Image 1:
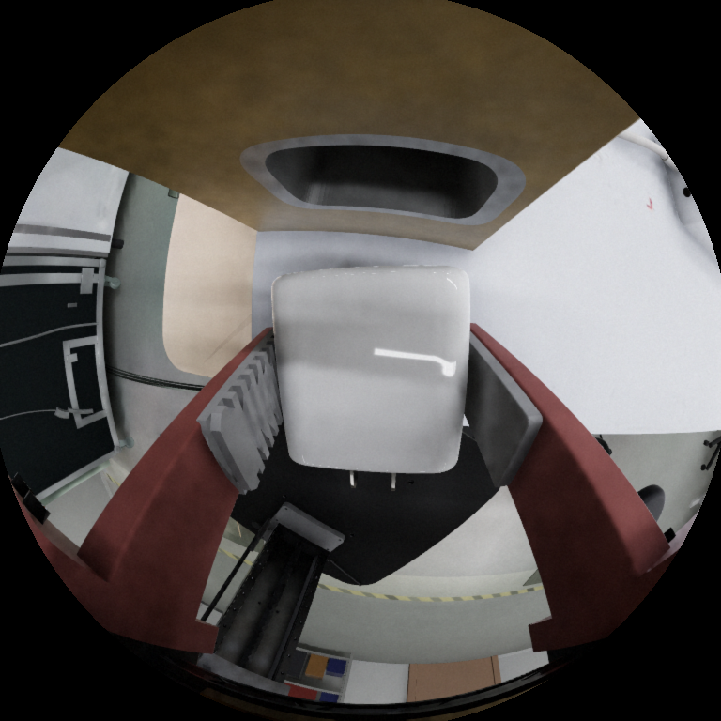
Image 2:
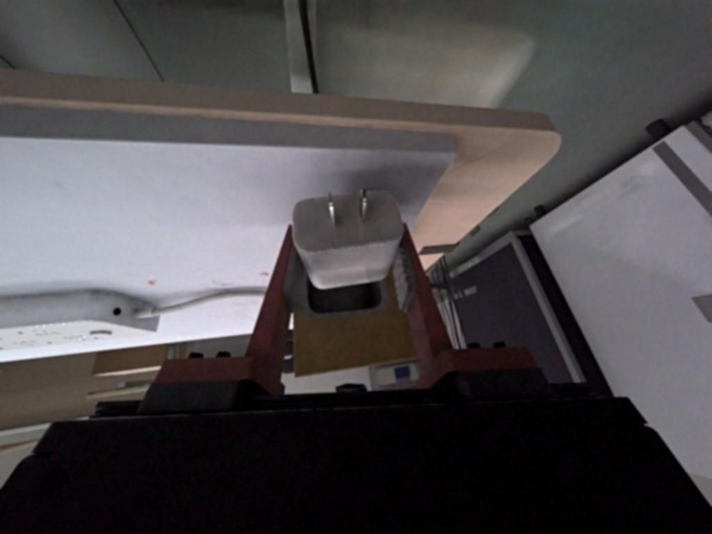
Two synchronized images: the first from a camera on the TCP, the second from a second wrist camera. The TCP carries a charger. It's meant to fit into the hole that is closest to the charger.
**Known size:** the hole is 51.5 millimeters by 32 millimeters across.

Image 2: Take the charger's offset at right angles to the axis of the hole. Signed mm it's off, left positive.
4 mm
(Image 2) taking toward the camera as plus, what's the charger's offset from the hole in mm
-8 mm
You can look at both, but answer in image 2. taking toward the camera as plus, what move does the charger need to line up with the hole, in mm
+8 mm
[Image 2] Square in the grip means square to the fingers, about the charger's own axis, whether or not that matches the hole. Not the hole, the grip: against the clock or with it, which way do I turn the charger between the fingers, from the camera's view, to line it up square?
with
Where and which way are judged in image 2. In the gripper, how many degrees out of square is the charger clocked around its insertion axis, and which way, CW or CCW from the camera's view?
7.6° CCW
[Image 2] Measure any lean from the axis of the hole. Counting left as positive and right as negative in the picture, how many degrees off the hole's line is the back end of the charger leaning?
9.0°
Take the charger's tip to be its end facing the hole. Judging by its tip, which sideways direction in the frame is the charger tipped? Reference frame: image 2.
Right
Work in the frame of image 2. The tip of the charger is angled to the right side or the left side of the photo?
It is angled to the right side.
